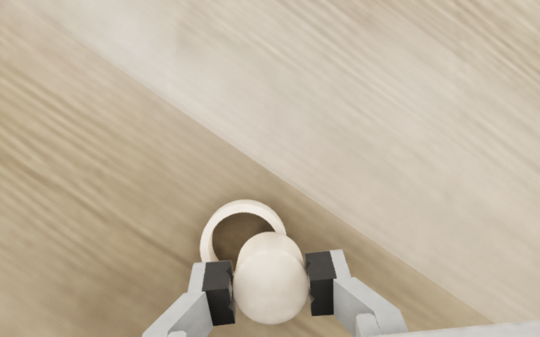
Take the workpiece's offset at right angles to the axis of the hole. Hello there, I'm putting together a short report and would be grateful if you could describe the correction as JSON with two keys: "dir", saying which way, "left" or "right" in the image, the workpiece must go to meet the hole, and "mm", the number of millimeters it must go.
{"dir": "left", "mm": 12.4}
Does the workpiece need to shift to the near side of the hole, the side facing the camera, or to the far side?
near
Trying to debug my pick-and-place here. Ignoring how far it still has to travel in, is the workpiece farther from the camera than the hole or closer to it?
Farther
